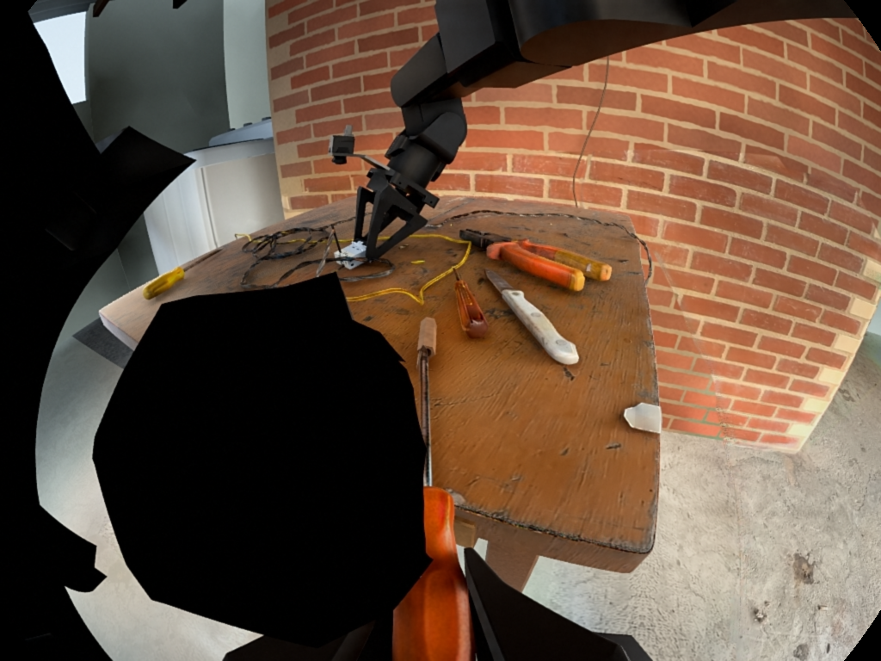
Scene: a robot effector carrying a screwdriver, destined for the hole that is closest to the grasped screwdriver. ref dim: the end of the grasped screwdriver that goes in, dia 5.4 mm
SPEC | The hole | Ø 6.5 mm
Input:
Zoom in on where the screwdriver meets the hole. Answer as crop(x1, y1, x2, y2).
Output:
crop(380, 310, 480, 410)
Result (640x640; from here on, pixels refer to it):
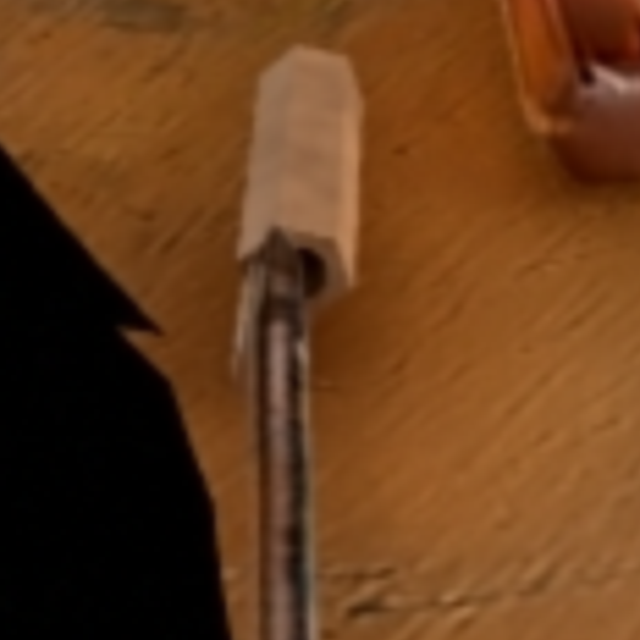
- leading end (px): (274, 228)
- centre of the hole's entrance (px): (295, 273)
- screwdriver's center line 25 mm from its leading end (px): (277, 390)
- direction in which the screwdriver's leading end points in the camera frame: [-0.05, -0.53, 0.84]
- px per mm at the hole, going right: 10.1
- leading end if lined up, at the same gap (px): (294, 292)
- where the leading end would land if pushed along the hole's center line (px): (276, 209)
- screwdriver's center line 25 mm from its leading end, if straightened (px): (259, 385)

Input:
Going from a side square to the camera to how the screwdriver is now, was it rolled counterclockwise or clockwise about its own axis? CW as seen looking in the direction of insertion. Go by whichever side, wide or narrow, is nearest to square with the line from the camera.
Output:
clockwise

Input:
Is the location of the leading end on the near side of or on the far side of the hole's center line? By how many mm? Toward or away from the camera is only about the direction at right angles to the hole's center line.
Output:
near side, 7.3 mm

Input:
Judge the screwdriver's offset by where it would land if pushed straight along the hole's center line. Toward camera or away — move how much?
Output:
7.3 mm away from the camera.

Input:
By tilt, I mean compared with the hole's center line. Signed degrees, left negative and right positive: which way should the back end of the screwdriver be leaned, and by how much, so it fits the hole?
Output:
-4°

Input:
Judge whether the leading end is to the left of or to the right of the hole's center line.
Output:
left

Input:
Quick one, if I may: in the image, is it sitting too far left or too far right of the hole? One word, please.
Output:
left
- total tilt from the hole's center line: 4°
